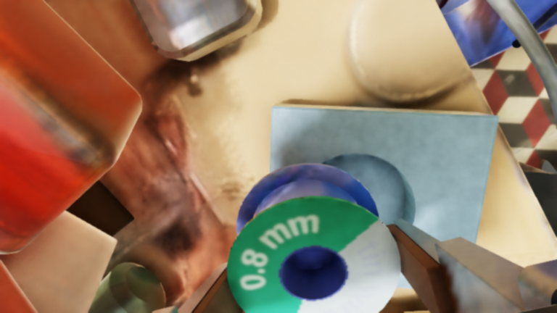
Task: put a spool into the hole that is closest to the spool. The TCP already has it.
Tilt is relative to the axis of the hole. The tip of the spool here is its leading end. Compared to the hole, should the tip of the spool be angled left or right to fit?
Right.
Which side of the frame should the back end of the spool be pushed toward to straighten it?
Left
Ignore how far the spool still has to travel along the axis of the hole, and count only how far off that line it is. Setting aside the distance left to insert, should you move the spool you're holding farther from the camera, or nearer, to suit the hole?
Farther
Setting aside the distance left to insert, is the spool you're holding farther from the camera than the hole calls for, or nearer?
Nearer
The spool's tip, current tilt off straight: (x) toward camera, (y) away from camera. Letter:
x
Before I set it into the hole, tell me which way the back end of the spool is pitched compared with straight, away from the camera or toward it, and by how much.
Away from the camera by 10°
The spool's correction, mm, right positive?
21.6 mm
